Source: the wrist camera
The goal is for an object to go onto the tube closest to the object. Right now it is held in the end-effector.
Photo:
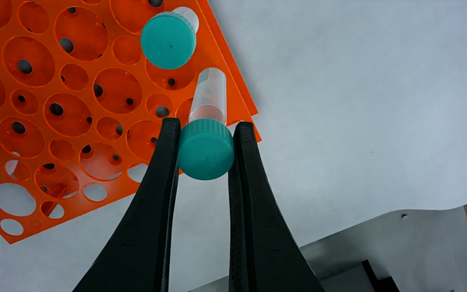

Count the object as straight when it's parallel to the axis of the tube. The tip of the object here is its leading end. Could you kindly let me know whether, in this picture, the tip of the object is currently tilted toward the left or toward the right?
The tip is tilted toward the left.

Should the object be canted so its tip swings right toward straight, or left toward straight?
Right

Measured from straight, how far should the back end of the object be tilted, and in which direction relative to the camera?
5.5°, toward the camera
